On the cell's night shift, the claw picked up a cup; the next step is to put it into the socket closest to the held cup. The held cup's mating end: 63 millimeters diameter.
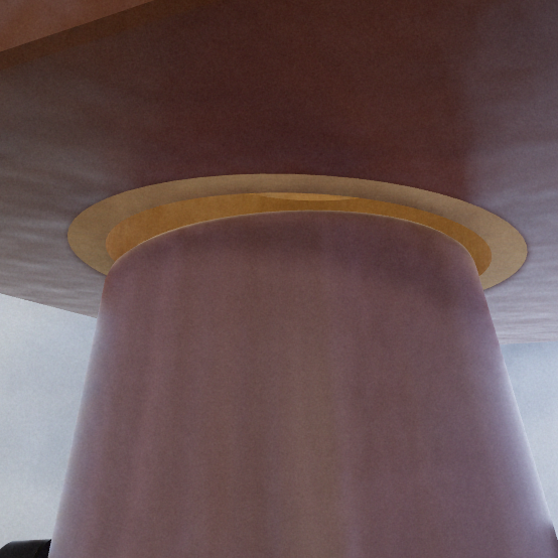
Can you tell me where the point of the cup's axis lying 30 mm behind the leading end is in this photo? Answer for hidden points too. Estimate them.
(303, 474)
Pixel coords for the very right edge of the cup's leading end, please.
(465, 268)
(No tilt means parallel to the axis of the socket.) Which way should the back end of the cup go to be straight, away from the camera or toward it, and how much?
Away from the camera, 2 degrees.
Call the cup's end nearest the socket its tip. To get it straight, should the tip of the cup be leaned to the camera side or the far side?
Lean it 2° to the camera side.
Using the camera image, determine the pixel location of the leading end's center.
(294, 275)
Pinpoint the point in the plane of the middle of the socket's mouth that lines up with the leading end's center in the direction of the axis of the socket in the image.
(295, 256)
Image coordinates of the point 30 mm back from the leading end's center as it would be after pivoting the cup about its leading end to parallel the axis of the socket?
(286, 474)
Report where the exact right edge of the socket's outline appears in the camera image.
(484, 272)
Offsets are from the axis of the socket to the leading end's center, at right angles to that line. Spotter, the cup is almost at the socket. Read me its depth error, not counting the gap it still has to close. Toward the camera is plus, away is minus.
+5.6 mm
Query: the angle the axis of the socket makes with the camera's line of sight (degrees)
74 degrees
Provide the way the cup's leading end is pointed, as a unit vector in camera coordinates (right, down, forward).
[-0.07, -0.93, 0.35]
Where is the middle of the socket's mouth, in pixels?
(301, 266)
